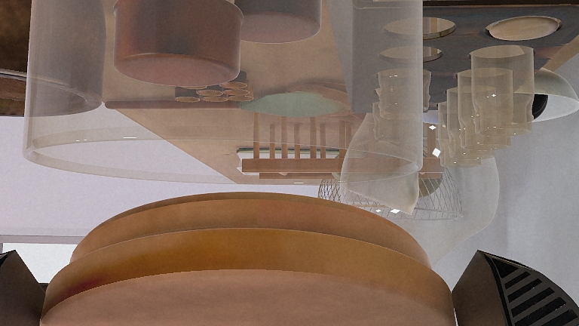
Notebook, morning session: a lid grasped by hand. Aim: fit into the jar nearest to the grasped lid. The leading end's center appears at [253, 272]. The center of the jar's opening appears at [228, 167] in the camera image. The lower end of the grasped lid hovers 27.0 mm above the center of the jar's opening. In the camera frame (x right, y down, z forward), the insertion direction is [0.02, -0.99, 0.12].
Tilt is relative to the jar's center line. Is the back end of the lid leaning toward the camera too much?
Yes

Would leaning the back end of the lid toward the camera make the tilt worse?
Yes
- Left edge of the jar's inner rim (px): [37, 162]
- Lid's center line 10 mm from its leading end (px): [252, 309]
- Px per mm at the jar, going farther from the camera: 0.4
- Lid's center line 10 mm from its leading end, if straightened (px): [252, 311]
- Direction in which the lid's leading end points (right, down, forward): [-0.01, -0.85, 0.52]
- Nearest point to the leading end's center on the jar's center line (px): [224, 274]

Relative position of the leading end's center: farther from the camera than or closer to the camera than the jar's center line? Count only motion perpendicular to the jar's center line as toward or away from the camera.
Farther
